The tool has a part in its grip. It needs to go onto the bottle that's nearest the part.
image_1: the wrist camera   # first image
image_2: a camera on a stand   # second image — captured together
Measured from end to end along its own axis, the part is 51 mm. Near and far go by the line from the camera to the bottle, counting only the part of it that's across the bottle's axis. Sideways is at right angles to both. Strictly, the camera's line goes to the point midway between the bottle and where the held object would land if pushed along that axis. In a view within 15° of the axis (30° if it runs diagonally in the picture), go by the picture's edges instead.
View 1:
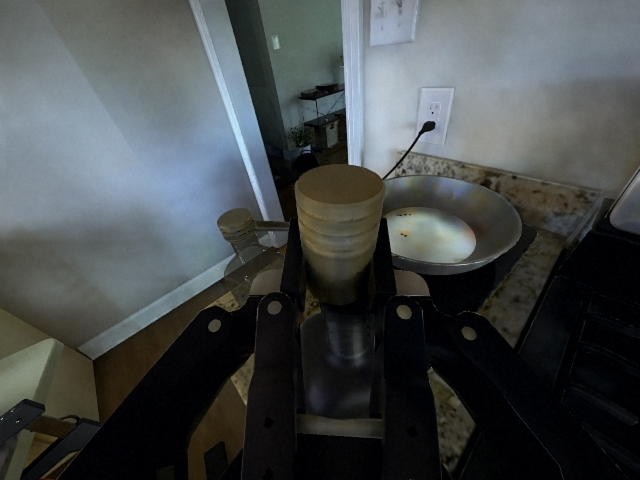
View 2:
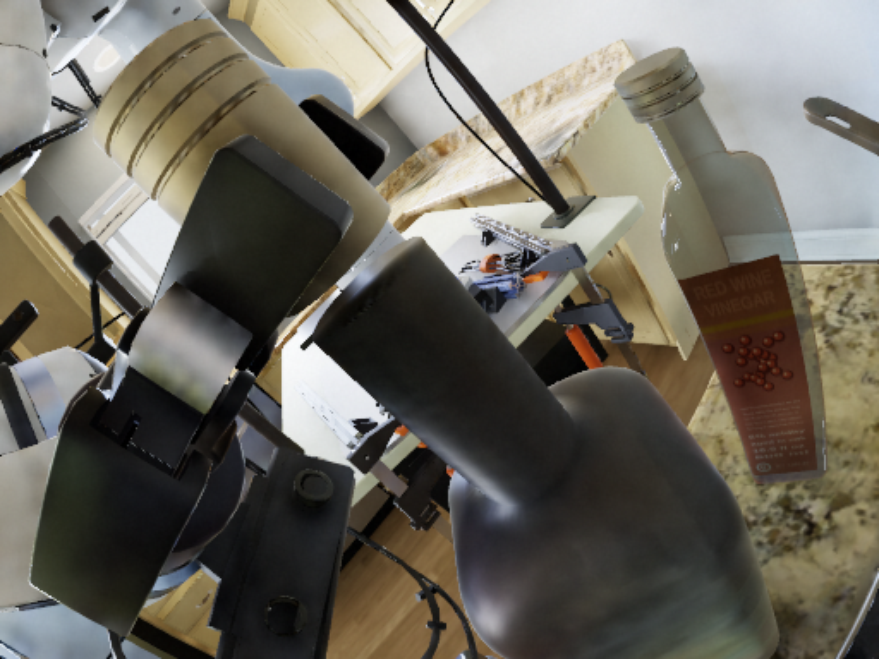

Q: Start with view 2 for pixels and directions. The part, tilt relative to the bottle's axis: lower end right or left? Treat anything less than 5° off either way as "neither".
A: neither
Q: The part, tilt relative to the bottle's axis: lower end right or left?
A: Right
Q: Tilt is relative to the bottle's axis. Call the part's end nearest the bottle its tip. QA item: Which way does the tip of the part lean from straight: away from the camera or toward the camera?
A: The tip leans 4° away from the camera.
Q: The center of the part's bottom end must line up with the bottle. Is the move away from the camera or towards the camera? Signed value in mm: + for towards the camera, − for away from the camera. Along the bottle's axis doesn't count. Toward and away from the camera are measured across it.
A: 3.7
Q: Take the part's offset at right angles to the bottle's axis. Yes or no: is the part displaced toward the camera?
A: No
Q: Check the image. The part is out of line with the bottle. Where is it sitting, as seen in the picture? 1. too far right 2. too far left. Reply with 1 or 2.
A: 2
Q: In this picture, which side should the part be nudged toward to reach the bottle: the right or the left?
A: It should be nudged toward the right.
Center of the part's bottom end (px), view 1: [337, 278]
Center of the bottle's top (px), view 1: [344, 284]
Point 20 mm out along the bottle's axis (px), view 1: [341, 256]
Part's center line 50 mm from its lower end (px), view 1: [339, 184]
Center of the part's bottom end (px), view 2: [334, 259]
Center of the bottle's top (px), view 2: [365, 287]
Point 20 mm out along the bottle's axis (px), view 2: [293, 210]
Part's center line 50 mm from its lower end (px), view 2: [155, 83]
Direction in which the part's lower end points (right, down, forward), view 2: [0.63, 0.63, 0.46]
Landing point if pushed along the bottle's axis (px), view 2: [360, 286]
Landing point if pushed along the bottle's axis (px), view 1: [338, 288]
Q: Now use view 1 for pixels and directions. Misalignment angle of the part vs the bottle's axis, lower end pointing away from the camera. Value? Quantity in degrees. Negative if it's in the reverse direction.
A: 0
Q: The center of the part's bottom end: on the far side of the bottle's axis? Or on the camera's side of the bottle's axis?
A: Camera's side
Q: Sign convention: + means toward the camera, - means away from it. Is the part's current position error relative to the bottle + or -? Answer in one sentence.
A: The error is +.
